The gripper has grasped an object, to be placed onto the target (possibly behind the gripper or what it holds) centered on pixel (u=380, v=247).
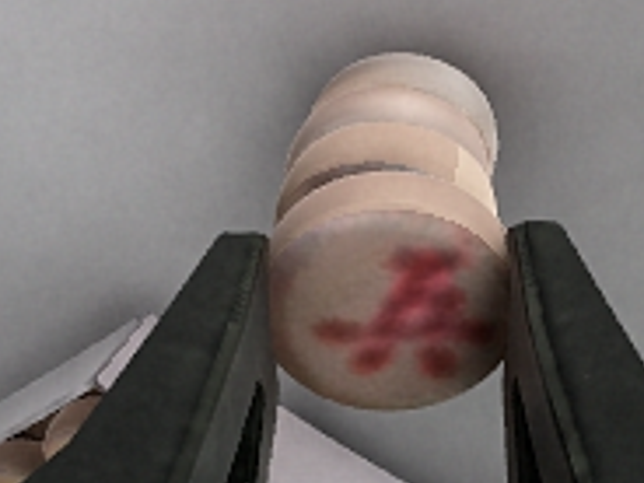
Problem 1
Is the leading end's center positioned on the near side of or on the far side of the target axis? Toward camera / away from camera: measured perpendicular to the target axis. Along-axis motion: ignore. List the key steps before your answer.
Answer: Leading end at (390, 271), target at (380, 247)
Gap along the axis ≈ 10.6 mm
Pushed straight on, it lands at (401, 213)
Its miss has a component of 37.2 px to the near side
Scale that way ≈ 6.31 px/mm
Offset = 37.2 / 6.31 = 5.9 mm
So: Near side

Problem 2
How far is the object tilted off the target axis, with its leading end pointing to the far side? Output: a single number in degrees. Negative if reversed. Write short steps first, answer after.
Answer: If it were straight, the object would be seen about 42° from end-on
It's seen about 30° from end-on
Its rear end leans 42 - 30 = 12° to the near side, so its leading end points to the far side
So: 12

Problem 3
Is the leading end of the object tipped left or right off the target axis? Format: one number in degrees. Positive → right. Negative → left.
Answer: -4
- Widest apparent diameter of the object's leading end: 249 px
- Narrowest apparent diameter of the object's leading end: 199 px
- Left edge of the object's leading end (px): (266, 251)
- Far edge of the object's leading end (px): (372, 364)
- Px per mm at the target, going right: 8.6
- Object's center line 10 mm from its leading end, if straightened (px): (377, 334)
